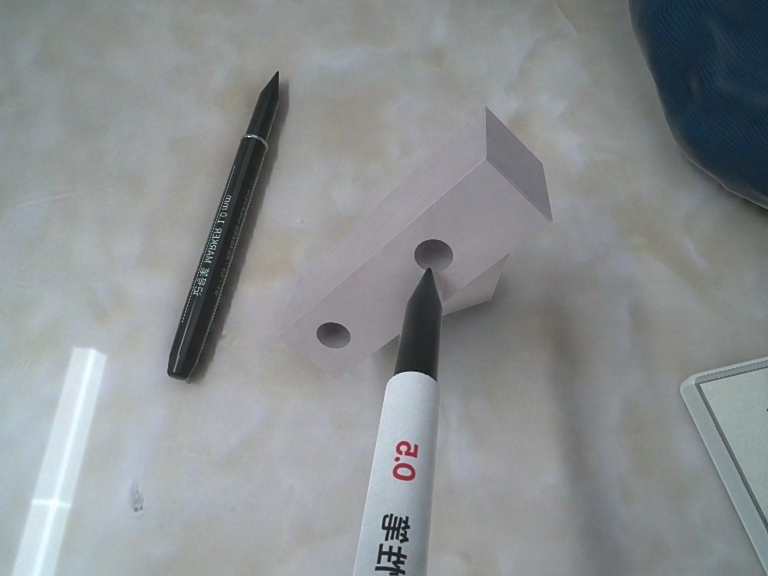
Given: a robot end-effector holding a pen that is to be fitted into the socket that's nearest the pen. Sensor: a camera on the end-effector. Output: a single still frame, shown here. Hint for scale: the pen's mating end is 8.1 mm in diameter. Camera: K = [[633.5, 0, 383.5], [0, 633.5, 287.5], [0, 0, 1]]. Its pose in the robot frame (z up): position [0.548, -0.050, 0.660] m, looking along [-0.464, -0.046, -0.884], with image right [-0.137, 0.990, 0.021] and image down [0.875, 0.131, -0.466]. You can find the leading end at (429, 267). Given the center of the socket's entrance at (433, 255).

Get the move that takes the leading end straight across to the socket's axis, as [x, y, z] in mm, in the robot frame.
[-1.2, 0.6, 2.6]
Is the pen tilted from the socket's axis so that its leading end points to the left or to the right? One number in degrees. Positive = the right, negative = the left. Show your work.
Leading end at (429, 267)
50 mm back along its center line: (408, 434)
If it were straight, that would be at (411, 436)
The difference has a component of 3.3 px to the left
At about 5.93 px/mm, that's 3.3 / 5.93 = 0.6 mm
Its rear end leans asin(0.6 / 50) = 1° that way, so its leading end points to the right
Final answer: 1
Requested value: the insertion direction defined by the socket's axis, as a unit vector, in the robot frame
[-0.91, 0.00, -0.42]
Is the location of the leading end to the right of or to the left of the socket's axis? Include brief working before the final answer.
Leading end at (429, 267), socket at (433, 255)
Gap along the axis ≈ 0.7 mm
Pushed straight in, it lands at (429, 265)
Its miss has a component of 3.0 px to the left
Scale that way ≈ 4.34 px/mm
Offset = 3.0 / 4.34 = 0.7 mm
Final answer: left
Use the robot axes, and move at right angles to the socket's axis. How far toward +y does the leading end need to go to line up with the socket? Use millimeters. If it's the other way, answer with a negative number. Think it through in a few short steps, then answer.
Move to the right ≈ 0.7 mm, along [-0.01, 1.00, 0.03]
Move away from the viewer ≈ -2.9 mm, along [0.42, 0.04, -0.91]
y: 0.7 × 1.0 + -2.9 × 0.04 = 0.6 mm
Final answer: 0.6
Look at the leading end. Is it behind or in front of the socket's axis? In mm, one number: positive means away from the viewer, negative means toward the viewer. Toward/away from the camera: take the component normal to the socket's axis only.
2.9
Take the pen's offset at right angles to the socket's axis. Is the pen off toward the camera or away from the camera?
away from the camera
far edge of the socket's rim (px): (431, 271)
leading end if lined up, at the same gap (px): (433, 257)
